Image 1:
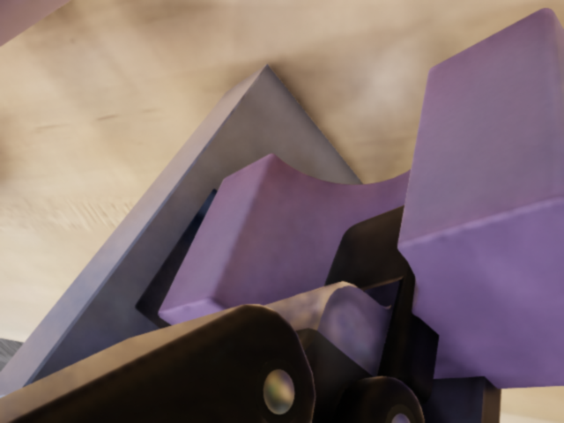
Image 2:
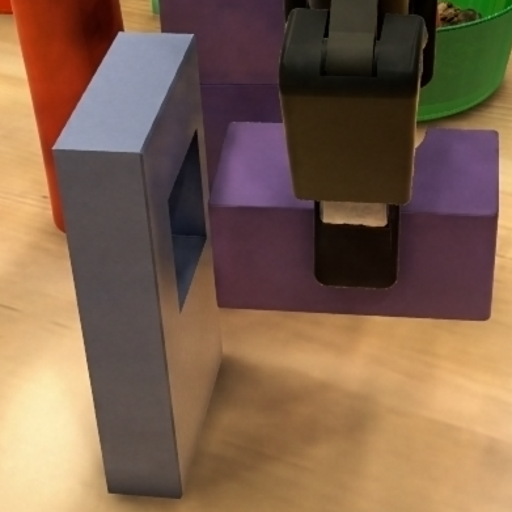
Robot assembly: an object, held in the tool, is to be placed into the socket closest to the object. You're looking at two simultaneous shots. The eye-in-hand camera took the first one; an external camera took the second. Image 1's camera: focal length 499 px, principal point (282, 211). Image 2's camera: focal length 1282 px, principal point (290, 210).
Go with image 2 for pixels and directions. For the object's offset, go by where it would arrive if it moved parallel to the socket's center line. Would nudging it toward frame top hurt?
Yes
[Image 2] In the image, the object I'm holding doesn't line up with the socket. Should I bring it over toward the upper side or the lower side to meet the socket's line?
lower
